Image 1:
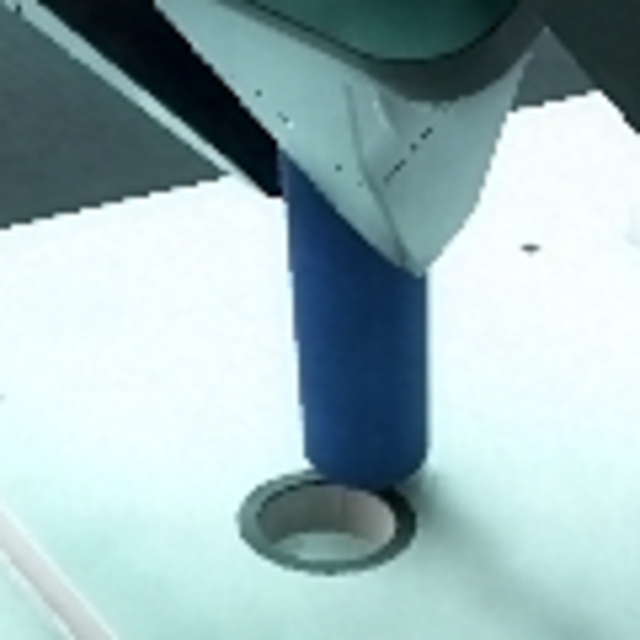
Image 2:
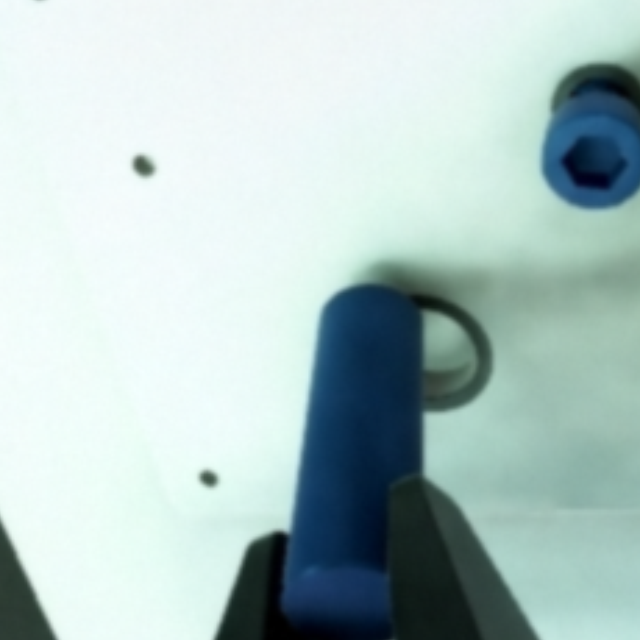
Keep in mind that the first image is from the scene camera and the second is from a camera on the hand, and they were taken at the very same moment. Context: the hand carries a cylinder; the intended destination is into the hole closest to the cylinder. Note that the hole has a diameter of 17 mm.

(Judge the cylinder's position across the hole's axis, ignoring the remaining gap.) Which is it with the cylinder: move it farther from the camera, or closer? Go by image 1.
Move it closer to the camera, 9.9 mm.

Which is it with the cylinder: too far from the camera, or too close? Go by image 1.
Too far from the camera, 9.9 mm.
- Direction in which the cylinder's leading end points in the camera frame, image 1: [-0.04, 0.59, 0.81]
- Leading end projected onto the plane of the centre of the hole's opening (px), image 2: (378, 307)

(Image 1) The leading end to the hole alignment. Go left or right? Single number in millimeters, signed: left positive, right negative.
4.6

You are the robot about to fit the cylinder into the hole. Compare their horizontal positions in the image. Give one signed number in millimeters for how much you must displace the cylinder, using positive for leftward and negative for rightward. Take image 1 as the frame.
+4.6 mm
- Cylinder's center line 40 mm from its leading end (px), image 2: (356, 541)
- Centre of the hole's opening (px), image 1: (327, 519)
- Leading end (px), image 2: (371, 323)
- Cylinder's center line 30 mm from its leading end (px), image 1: (359, 260)

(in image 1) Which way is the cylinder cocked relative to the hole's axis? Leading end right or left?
Right

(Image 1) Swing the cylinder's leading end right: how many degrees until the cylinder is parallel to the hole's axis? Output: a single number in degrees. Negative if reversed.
-3
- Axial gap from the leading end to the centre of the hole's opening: 4.7 mm
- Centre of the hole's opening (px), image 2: (423, 355)

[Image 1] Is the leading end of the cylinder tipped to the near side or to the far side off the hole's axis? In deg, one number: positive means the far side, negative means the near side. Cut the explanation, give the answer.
13

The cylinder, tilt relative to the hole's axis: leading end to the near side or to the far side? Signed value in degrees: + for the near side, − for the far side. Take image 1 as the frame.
-13
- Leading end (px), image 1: (366, 445)
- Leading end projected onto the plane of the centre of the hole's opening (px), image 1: (365, 476)
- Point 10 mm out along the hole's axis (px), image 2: (411, 392)
